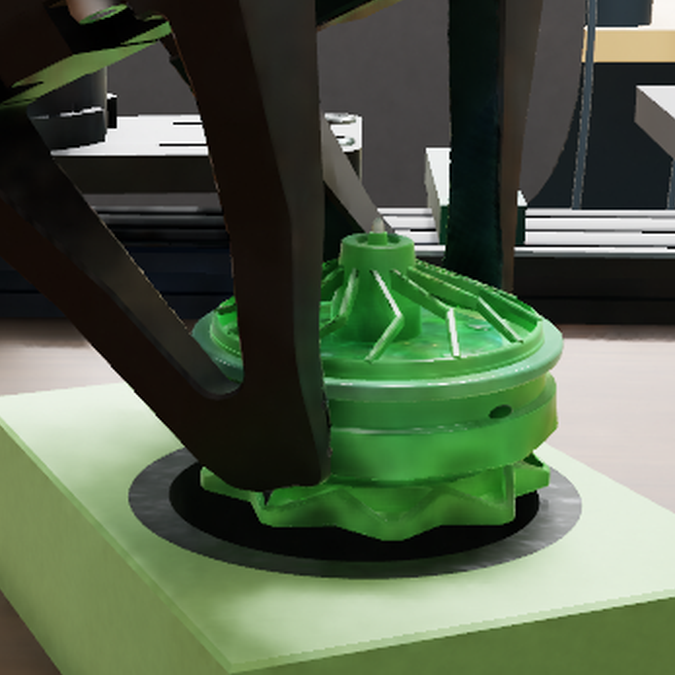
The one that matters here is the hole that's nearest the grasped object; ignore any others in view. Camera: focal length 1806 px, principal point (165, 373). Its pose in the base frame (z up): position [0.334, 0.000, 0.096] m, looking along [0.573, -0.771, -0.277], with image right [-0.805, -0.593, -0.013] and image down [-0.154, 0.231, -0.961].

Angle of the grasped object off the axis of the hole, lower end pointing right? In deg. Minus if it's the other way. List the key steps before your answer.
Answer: Lower end at (372, 476)
30 mm back along its center line: (377, 271)
If it were straight, that would be at (376, 270)
The difference has a component of 0.9 px right
At about 7.32 px/mm, that's 0.9 / 7.32 = 0.1 mm
Its upper end leans asin(0.1 / 30) = 0° that way
=> 0

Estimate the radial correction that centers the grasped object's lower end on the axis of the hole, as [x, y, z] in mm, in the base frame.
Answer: [1.8, 2.4, 0.0]

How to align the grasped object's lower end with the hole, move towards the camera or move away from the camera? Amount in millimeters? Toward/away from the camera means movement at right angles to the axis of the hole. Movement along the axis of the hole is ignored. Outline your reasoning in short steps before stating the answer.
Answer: Lower end at (372, 476), hole at (352, 492)
Gap along the axis ≈ 2.1 mm
Pushed straight in, it lands at (371, 490)
Its miss has a component of 2.7 px away from the camera
Scale that way ≈ 2.38 px/mm
Offset = 2.7 / 2.38 = 1.1 mm
=> Towards, 1.1 mm

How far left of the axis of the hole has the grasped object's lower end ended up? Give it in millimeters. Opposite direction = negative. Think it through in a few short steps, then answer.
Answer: Lower end at (372, 476), hole at (352, 492)
Gap along the axis ≈ 2.1 mm
Pushed straight in, it lands at (371, 490)
Its miss has a component of 19.4 px right
Scale that way ≈ 7.06 px/mm
Offset = 19.4 / 7.06 = 2.7 mm
=> -2.7

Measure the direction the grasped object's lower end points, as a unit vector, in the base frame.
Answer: [0.01, -0.01, -1.00]

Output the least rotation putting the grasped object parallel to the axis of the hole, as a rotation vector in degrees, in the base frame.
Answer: [1, 1, 0]

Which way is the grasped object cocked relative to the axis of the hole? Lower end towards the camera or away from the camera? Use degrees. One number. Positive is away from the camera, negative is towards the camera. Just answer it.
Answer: 1

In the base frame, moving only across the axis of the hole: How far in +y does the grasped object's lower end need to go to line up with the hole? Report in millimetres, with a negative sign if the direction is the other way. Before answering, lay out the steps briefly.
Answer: Move right ≈ -2.7 mm, along [-0.87, -0.50, 0.00]
Move away from the camera ≈ -1.1 mm, along [0.50, -0.87, 0.00]
y: -2.7 × -0.5 + -1.1 × -0.87 = 2.3 mm
=> 2.3

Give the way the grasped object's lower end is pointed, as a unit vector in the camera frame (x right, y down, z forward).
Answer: [0.01, 0.96, 0.30]
